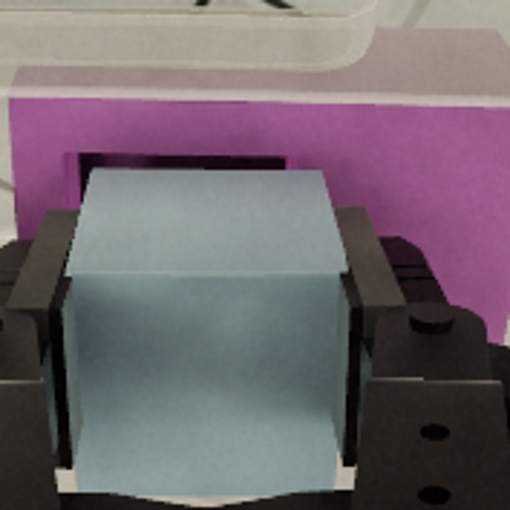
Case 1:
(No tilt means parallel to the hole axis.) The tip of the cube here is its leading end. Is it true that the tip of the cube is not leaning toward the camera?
Yes

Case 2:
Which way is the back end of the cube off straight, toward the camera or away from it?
Toward the camera, by 7°.

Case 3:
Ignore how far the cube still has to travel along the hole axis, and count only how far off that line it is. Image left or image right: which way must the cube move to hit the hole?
Image left
